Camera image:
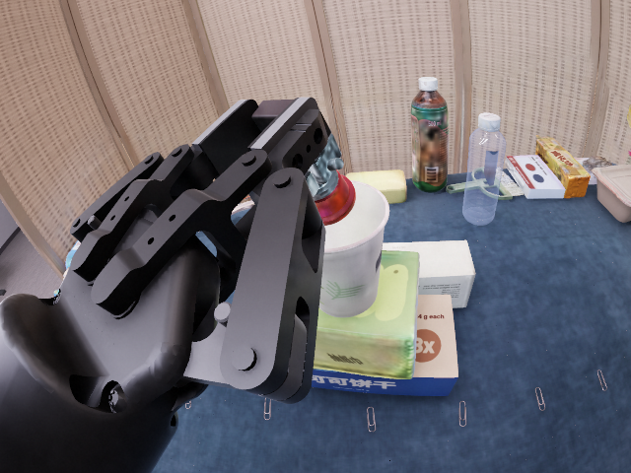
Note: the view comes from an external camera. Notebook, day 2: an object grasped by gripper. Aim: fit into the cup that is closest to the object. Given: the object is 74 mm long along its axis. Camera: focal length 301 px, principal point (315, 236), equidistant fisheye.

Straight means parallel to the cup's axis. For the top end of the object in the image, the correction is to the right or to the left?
right
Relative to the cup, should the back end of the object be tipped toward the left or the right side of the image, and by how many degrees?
Toward the right side, 11 degrees
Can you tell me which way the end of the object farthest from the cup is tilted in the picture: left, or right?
Left
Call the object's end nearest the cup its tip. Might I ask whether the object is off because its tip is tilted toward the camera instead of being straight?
No
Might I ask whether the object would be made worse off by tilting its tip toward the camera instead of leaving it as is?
No
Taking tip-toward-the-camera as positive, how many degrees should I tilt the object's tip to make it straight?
18 degrees
